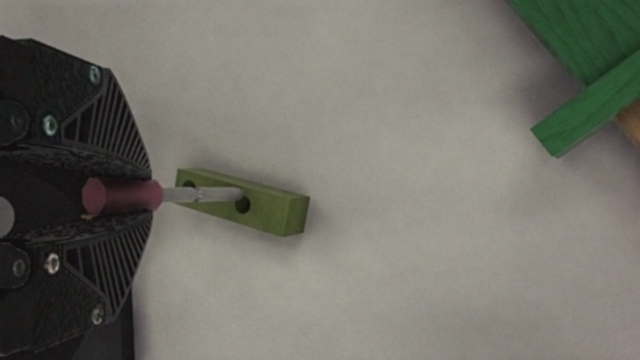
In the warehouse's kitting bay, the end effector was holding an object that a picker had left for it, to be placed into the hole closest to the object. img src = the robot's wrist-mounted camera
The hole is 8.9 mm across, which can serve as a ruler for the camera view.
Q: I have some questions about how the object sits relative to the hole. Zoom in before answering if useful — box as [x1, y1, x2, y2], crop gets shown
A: [180, 140, 280, 240]
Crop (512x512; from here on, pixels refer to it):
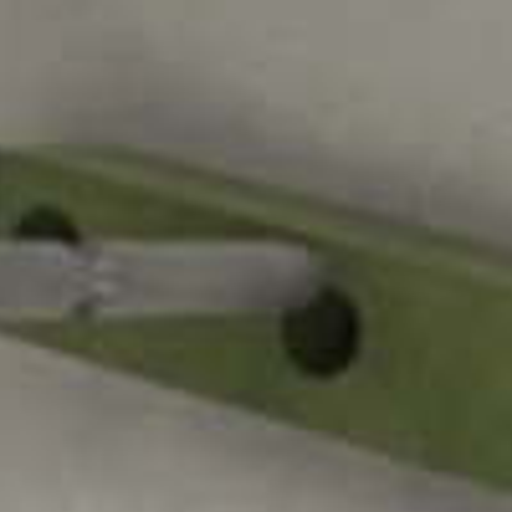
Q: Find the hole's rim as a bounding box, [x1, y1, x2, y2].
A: [281, 283, 360, 379]
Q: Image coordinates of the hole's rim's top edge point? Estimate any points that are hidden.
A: (316, 282)
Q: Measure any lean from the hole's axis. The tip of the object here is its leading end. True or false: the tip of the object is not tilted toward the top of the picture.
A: True
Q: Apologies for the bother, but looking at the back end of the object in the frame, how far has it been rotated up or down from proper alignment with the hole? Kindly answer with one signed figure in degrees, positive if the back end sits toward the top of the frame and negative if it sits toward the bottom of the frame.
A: +2°
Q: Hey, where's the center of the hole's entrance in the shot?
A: (320, 331)
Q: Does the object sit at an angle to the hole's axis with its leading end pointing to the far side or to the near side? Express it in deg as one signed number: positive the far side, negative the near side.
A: -3
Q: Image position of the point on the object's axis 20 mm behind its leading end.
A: (171, 278)
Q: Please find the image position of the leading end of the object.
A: (317, 276)
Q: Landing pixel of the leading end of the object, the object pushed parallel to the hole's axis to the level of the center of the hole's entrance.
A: (320, 276)
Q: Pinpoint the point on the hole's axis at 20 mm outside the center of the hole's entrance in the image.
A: (185, 344)
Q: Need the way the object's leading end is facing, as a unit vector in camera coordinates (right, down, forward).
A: [0.49, 0.01, 0.87]
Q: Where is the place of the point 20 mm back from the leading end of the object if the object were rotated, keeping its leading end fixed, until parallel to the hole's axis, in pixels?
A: (181, 286)
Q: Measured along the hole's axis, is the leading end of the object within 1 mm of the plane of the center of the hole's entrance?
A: yes
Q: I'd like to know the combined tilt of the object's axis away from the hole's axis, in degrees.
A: 3
